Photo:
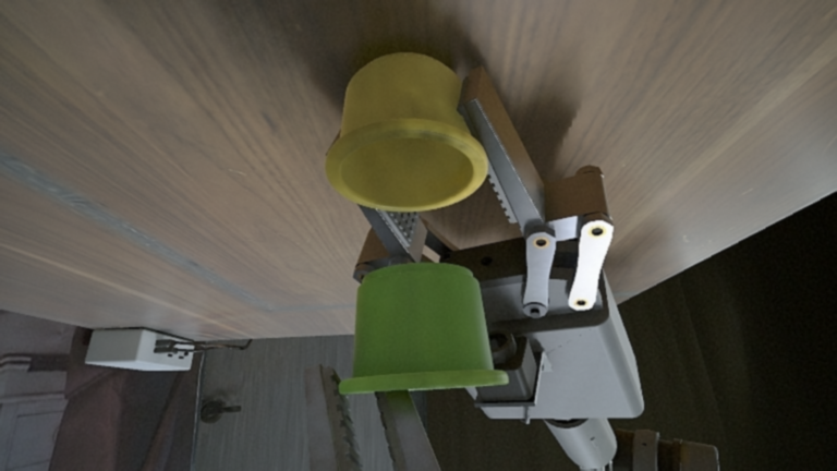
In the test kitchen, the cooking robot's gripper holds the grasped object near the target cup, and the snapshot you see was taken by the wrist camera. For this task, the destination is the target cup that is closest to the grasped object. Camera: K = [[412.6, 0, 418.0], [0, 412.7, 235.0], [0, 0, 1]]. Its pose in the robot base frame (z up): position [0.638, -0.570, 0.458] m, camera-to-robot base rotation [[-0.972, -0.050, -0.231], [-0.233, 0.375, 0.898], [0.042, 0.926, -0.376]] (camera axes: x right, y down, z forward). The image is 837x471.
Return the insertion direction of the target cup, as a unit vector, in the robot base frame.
[0.00, 0.00, -1.00]
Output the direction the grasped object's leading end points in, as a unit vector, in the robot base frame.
[0.02, -0.02, -1.00]
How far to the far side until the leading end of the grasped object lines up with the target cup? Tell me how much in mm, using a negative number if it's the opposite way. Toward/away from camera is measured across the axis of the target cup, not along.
-8.6
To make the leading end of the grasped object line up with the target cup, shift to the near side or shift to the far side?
Near side
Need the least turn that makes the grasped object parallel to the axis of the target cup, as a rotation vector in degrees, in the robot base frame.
[1, 1, 0]
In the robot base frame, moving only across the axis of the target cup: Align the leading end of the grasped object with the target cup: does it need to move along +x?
Yes
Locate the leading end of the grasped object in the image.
(417, 278)
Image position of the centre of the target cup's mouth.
(406, 177)
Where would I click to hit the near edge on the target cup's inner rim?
(404, 138)
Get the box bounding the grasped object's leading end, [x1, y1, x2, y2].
[362, 262, 472, 291]
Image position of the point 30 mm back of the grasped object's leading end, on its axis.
(423, 374)
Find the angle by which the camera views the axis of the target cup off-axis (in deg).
60 degrees
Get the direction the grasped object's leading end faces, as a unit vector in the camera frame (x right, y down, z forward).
[-0.06, -0.93, 0.36]
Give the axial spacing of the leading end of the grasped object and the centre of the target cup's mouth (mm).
33.2 mm
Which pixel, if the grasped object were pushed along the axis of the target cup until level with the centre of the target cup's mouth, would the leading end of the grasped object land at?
(413, 189)
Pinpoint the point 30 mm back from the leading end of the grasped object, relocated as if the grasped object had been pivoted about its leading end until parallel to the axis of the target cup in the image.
(421, 374)
